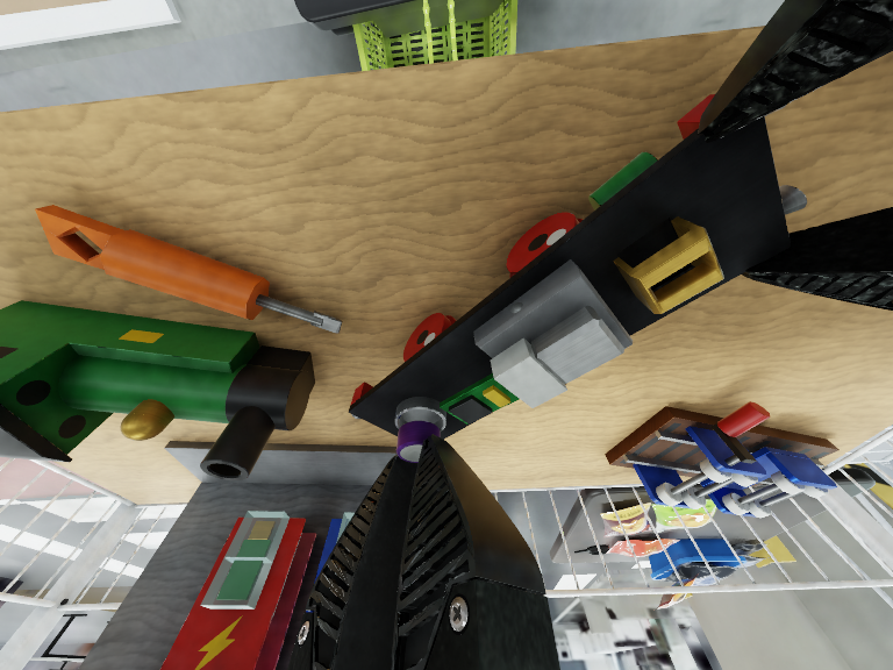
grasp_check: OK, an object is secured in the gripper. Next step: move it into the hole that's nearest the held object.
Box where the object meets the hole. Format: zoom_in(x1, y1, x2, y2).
zoom_in(340, 360, 460, 480)
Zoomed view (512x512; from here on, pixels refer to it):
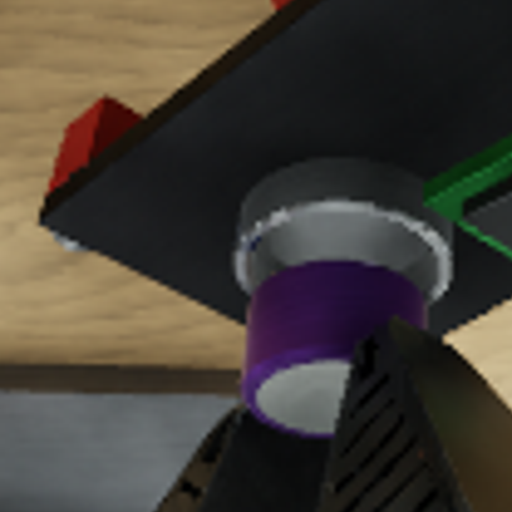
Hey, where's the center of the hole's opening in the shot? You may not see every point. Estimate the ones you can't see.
(343, 270)
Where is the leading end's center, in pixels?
(338, 303)
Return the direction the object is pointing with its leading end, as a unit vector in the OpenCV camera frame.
[-0.03, -0.65, 0.76]
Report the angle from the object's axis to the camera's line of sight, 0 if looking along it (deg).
60
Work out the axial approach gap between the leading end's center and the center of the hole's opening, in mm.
3.8
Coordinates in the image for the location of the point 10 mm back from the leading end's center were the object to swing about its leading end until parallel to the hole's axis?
(330, 397)
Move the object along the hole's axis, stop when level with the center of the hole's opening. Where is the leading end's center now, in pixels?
(340, 271)
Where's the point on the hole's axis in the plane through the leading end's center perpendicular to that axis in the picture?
(340, 302)
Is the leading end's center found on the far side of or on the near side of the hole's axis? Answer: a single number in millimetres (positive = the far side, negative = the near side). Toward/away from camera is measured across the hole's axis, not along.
0.2
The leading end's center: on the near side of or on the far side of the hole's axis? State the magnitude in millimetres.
0.2 mm to the far side
